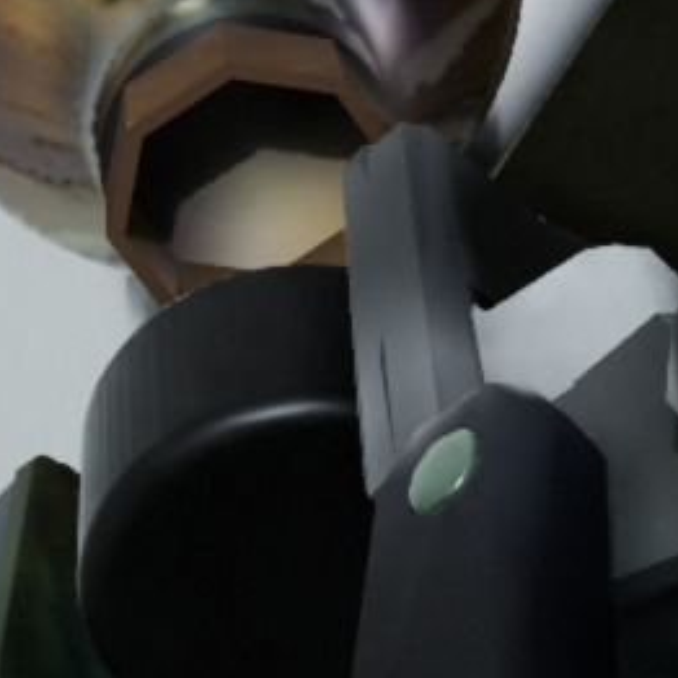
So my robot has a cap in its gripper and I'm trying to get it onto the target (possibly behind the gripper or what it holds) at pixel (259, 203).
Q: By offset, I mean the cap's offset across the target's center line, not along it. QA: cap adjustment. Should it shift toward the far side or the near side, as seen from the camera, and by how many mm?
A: Near side, 7.6 mm
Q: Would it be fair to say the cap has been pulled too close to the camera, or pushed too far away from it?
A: pushed
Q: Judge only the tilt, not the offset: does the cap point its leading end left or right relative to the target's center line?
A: Right
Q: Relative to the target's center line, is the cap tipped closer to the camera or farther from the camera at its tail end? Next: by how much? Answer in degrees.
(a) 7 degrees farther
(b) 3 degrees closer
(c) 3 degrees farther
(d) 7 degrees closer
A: a
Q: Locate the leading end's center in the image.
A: [300, 444]
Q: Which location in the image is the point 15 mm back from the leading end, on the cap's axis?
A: [313, 593]
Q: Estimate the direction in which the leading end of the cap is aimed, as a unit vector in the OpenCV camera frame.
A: [-0.07, -0.42, 0.90]
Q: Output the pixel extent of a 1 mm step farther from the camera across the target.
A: 11.2
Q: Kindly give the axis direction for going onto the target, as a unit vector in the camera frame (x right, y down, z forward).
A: [-0.13, -0.29, 0.95]
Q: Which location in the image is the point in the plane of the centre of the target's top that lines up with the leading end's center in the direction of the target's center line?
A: [268, 287]
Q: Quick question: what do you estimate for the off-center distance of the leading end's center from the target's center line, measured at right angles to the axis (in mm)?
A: 7.7 mm
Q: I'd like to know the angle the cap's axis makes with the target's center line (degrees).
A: 8 degrees
